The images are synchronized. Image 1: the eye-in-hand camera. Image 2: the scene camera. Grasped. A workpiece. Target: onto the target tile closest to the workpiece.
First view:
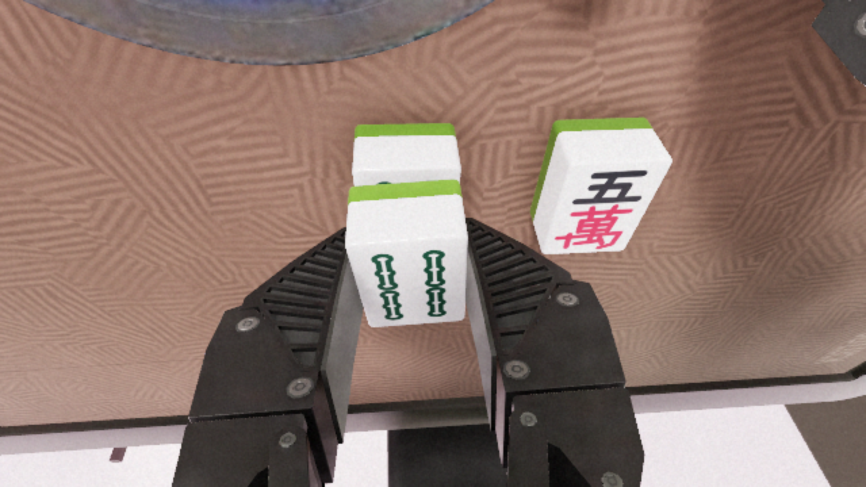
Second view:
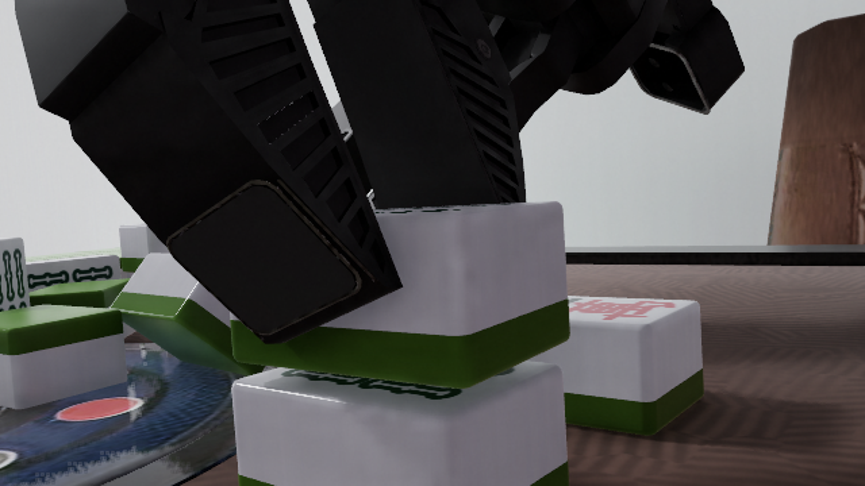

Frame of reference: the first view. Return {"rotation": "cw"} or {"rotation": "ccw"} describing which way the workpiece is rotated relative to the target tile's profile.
{"rotation": "ccw"}
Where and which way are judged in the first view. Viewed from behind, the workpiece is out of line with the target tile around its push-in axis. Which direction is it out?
Counterclockwise
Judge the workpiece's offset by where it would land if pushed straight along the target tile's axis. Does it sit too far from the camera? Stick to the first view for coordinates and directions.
Yes.
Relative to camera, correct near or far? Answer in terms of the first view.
Near
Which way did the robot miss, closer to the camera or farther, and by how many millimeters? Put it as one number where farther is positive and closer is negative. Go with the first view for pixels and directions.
+1.8 mm
